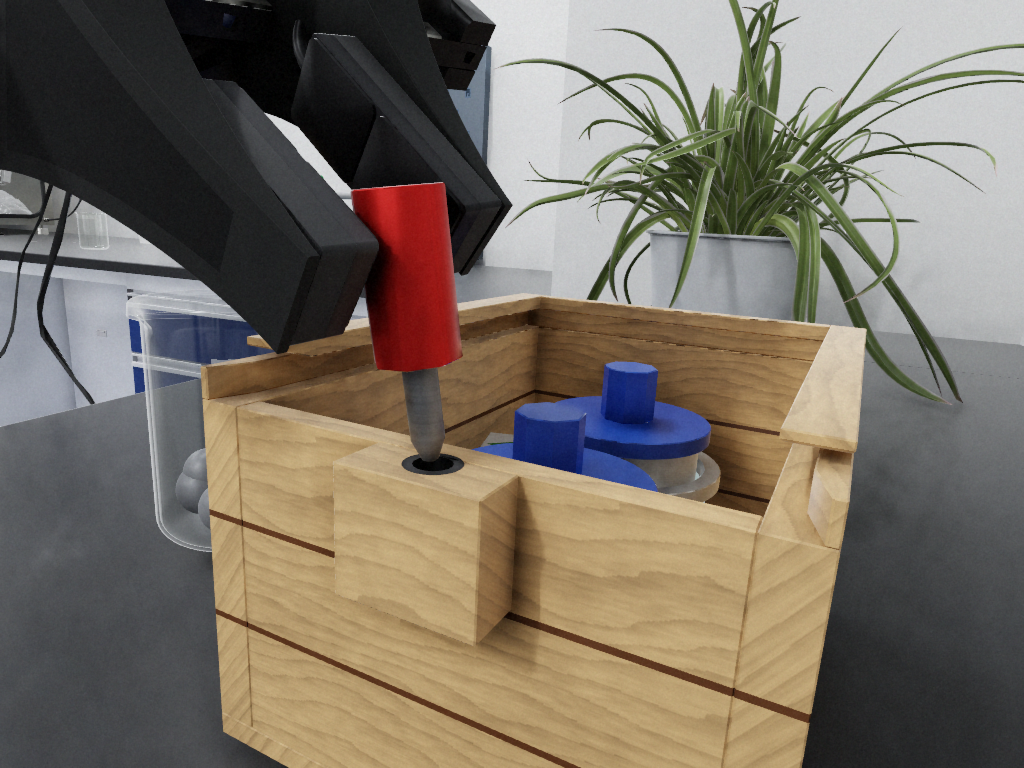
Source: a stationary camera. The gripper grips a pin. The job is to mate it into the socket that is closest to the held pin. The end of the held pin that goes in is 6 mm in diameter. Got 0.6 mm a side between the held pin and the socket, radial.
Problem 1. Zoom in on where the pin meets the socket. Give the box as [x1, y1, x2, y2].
[280, 250, 520, 490]
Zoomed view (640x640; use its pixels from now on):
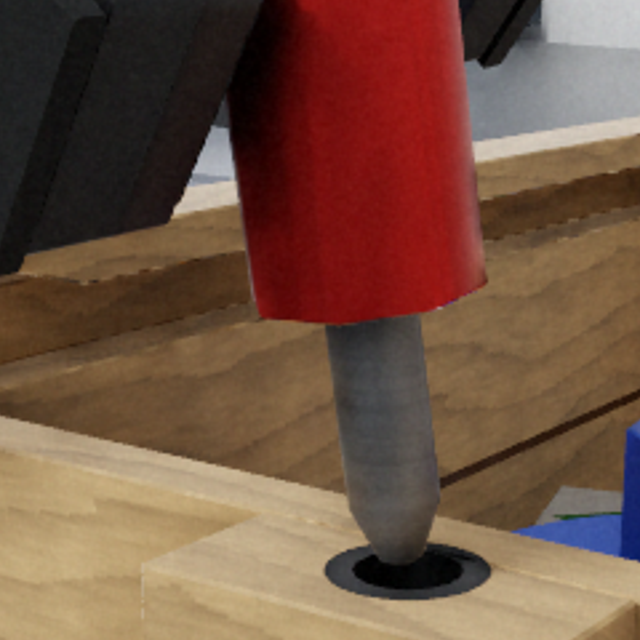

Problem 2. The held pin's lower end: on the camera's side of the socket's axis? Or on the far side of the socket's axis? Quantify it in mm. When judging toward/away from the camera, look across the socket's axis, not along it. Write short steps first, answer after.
Leading end at [401, 558], socket at [408, 569]
Gap along the axis ≈ 0.9 mm
Pushed straight in, it lands at [401, 571]
Its miss has a component of 2.1 px towards the camera
Scale that way ≈ 5.41 px/mm
Offset = 2.1 / 5.41 = 0.4 mm
Final answer: camera's side, 0.4 mm

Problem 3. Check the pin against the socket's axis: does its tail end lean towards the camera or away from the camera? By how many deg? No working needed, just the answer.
towards, 2 degrees

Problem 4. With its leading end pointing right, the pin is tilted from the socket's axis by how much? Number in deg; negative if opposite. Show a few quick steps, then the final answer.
Leading end at [401, 558]
30 mm back along its center line: [345, 103]
If it were straight, that would be at [411, 98]
The difference has a component of 65.2 px left
At about 16.5 px/mm, that's 65.2 / 16.5 = 4.0 mm
Its tail end leans asin(4.0 / 30) = 8° that way, so its leading end points right
Final answer: 8

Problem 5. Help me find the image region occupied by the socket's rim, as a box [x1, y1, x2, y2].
[353, 550, 463, 589]

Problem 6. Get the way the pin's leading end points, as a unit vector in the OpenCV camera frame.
[0.08, 0.95, 0.29]

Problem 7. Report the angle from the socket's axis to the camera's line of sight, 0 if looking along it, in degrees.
69 degrees

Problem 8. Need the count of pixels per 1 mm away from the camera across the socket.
5.4
